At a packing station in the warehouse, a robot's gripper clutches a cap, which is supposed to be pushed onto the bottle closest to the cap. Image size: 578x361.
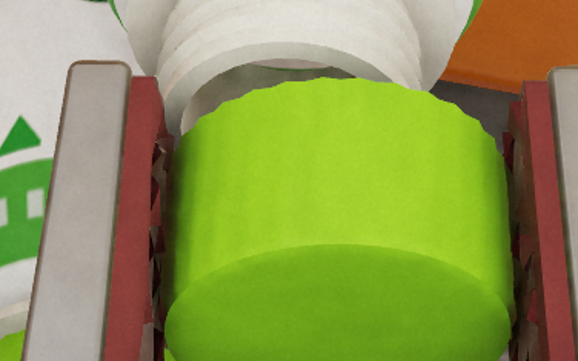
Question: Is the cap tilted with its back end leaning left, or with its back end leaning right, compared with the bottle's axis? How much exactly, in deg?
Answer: right, 1°
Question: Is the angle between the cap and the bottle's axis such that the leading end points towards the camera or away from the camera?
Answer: towards
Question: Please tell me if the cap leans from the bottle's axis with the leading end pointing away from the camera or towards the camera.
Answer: towards
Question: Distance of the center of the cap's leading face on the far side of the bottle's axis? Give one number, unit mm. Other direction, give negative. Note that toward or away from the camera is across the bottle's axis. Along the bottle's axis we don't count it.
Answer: -0.2
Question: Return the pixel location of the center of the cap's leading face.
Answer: (336,185)
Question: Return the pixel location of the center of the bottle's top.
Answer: (287,134)
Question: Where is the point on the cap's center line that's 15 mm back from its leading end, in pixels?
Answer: (337,327)
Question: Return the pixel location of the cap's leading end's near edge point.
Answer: (342,76)
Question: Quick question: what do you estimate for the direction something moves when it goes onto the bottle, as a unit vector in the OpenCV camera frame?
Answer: [0.00, -0.72, 0.70]
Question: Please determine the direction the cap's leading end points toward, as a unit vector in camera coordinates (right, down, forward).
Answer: [-0.01, -0.78, 0.63]
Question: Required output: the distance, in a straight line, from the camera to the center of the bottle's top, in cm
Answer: 13.1 cm
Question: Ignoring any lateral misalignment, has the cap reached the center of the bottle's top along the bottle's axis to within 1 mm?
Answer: no
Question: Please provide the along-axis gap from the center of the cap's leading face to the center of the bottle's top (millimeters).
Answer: 6.5 mm
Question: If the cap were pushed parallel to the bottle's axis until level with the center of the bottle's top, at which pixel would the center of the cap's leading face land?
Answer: (337,134)
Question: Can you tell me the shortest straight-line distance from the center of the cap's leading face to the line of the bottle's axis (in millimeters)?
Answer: 4.8 mm
